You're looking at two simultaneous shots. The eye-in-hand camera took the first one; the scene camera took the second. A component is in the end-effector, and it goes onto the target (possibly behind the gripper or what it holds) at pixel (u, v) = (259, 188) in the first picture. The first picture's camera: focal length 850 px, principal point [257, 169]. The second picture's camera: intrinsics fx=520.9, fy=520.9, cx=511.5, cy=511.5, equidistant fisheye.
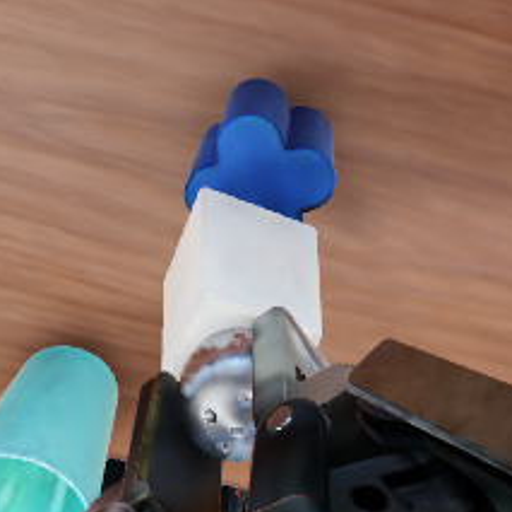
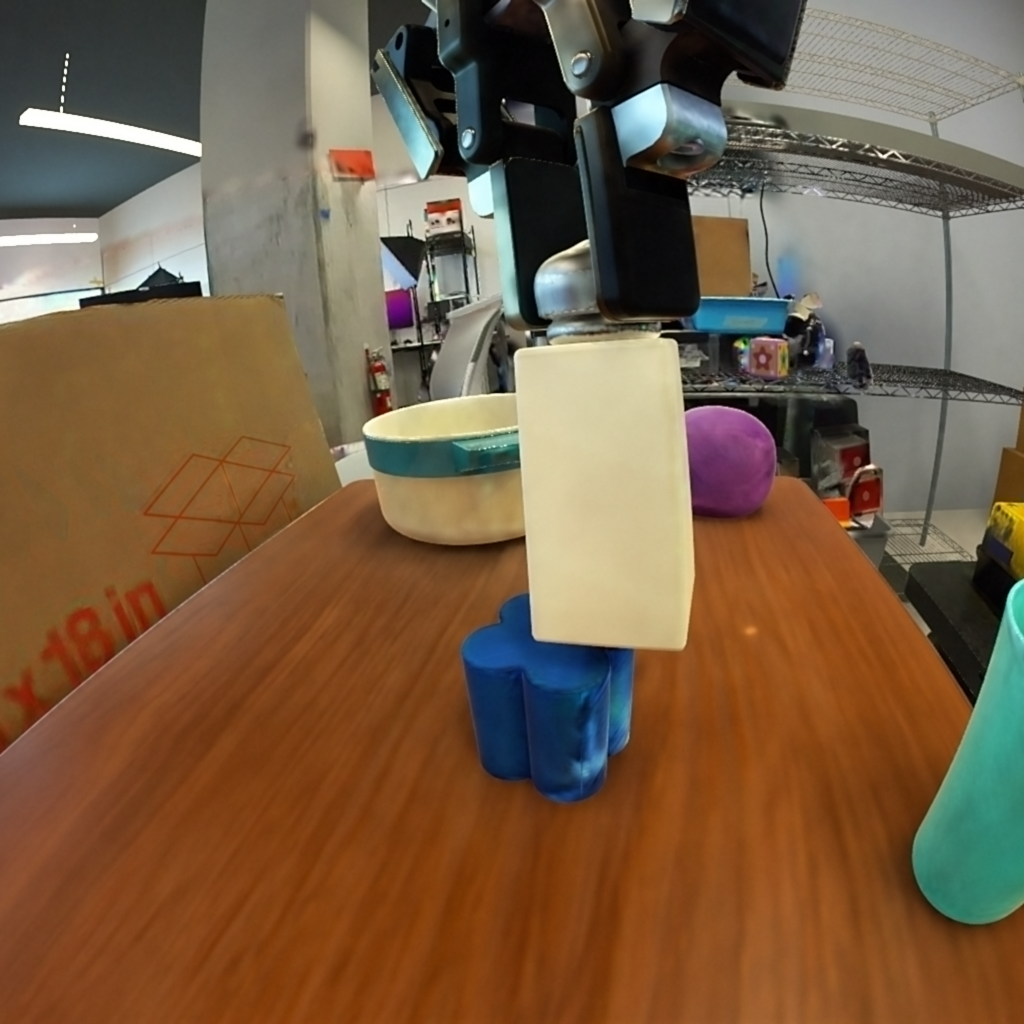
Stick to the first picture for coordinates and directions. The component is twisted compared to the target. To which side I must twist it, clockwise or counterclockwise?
Clockwise

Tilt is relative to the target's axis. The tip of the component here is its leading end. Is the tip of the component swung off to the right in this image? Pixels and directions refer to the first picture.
No.

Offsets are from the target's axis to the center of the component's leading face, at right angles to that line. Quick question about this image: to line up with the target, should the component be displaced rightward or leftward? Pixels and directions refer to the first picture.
It should be displaced rightward.

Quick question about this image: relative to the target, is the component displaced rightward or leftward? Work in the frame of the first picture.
It's displaced leftward.

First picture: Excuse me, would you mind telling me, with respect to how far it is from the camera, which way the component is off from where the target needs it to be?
Too far from the camera

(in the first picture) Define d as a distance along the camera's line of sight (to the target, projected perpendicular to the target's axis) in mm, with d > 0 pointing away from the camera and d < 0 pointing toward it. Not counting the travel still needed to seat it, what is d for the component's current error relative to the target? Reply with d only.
17.0

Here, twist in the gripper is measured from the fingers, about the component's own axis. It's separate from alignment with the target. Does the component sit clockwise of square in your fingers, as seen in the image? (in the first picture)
No

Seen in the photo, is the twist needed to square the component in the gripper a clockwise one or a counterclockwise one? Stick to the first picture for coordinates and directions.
It's a clockwise twist.

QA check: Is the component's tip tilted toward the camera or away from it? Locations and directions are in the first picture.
The tip is tilted 2° away from the camera.

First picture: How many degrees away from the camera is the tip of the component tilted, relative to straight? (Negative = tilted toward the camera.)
2°
